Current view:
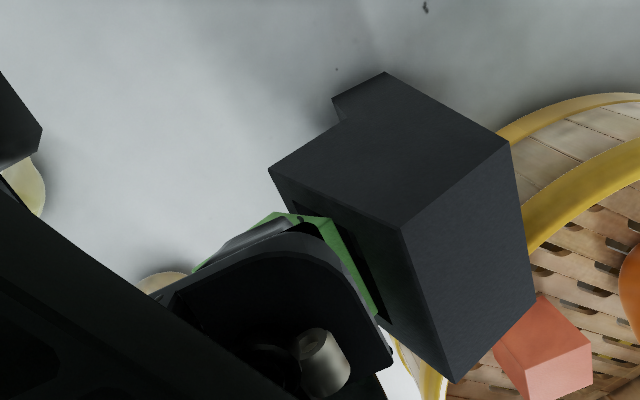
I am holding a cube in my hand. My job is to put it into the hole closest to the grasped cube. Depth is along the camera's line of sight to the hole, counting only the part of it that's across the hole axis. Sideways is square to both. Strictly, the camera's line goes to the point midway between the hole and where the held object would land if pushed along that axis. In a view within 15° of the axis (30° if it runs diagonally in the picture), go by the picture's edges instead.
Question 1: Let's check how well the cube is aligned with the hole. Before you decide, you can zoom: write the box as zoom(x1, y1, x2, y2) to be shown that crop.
zoom(230, 160, 470, 400)
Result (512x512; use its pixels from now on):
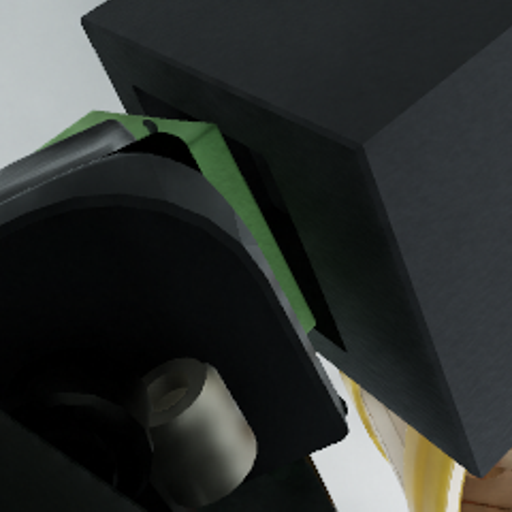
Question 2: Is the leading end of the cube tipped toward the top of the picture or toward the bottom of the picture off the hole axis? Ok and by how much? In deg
up, 3°
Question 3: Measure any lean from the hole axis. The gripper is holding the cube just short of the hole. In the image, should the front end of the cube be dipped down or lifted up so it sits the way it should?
down
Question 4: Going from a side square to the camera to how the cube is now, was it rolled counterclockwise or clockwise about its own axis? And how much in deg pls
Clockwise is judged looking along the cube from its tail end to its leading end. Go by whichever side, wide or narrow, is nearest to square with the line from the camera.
clockwise, 29°
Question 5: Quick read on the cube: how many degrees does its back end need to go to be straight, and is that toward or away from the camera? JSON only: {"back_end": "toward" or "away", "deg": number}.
{"back_end": "away", "deg": 8}
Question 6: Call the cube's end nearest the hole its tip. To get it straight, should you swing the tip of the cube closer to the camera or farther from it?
closer
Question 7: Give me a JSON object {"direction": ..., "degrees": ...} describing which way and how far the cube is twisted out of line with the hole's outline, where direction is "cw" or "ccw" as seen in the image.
{"direction": "ccw", "degrees": 10}
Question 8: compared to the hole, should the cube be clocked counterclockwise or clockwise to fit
clockwise
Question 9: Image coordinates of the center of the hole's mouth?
(234, 213)
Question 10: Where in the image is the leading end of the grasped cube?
(201, 209)
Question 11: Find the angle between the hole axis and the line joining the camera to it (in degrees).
74°
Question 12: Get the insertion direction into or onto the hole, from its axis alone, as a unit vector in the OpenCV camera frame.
[0.78, -0.54, 0.32]
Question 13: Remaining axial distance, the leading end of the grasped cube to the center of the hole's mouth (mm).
3.8 mm
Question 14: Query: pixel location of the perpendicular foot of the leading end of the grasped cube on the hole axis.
(215, 228)
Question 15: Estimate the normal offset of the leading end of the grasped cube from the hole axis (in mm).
3.6 mm
